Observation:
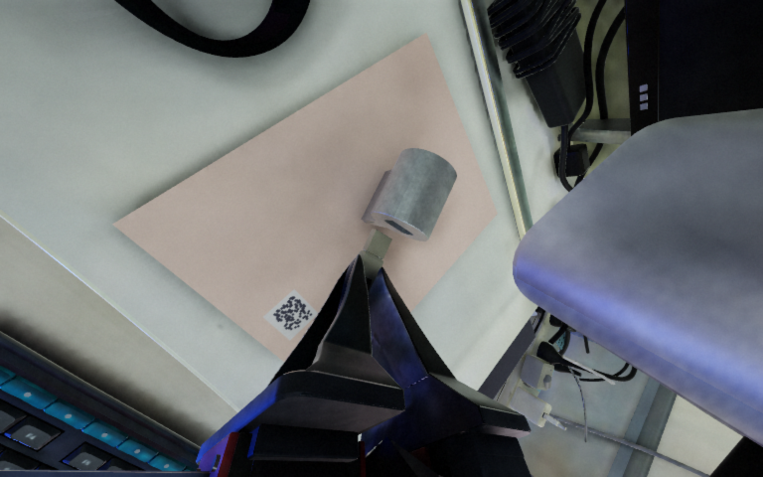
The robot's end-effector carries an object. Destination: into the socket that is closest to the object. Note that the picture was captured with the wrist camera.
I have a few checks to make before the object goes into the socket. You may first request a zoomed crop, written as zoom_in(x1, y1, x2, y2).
zoom_in(330, 180, 440, 290)
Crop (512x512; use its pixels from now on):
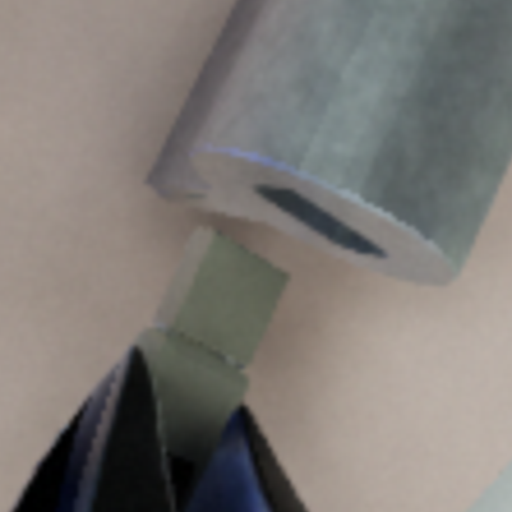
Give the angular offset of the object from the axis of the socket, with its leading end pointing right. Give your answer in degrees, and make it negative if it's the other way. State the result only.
-1
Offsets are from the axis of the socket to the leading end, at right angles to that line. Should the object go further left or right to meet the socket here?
right
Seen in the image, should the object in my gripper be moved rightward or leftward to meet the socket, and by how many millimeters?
Rightward, 6.4 mm
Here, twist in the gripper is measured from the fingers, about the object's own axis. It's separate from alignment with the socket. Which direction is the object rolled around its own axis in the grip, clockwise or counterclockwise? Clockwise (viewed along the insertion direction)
Clockwise
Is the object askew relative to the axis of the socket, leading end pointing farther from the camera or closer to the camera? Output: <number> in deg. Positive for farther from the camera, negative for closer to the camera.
1
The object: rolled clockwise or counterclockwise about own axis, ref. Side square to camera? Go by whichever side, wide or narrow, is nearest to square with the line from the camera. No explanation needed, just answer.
Clockwise
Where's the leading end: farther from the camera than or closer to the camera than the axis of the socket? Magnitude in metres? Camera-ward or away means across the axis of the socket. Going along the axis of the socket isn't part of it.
Can't tell exactly from this view: somewhere between 0.0030 m closer and 0.0090 m farther. I'd look again from closer, or from another side.
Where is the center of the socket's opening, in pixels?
[320, 221]
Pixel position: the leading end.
[243, 250]
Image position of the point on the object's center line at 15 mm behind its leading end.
[189, 370]
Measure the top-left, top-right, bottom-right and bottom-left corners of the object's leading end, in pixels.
[194, 225], [216, 229], [292, 275], [269, 270]
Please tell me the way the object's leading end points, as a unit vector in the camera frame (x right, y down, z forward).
[0.41, -0.90, 0.14]
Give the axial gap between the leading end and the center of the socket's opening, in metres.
0.0069
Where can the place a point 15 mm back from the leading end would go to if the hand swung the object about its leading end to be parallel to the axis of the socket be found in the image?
[186, 369]
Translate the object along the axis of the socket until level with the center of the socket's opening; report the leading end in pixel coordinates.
[269, 197]
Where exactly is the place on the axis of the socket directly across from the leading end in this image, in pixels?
[294, 275]
